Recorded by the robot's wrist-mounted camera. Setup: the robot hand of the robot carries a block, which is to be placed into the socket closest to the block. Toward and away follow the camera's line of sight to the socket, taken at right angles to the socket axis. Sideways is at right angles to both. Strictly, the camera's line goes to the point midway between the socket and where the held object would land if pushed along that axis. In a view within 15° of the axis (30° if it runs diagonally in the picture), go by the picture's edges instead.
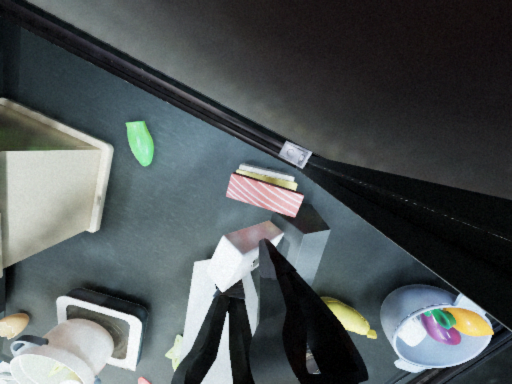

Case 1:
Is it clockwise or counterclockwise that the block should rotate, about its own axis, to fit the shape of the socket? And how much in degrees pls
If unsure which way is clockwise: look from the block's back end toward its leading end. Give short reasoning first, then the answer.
Across its leading end, its midline runs from (261, 232) to (276, 246)
Matched to the socket, that would run from (260, 234) to (277, 244)
So it's rolled about 13° clockwise
So: counterclockwise, 13 degrees

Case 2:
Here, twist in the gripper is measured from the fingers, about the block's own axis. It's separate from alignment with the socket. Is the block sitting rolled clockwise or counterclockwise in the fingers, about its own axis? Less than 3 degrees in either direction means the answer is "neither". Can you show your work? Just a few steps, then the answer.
Across its leading end, its midline runs from (261, 232) to (276, 246)
Square in the fingers, that would run from (263, 230) to (274, 248)
So it's rolled about 19° counterclockwise
So: counterclockwise

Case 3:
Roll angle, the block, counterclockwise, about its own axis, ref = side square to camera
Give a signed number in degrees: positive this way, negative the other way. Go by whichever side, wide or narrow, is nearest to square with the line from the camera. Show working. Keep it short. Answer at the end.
Across its leading end, its midline runs from (261, 232) to (276, 246)
Square to the camera, that would run from (264, 230) to (273, 248)
So it's rolled about 26° counterclockwise
So: 26

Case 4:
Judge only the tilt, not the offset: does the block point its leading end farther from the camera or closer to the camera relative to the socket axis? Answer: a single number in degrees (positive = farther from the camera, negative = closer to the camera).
25
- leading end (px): (268, 239)
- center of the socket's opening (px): (279, 251)
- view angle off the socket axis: 55 degrees
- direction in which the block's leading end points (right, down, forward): [0.54, -0.01, 0.84]
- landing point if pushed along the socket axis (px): (276, 237)
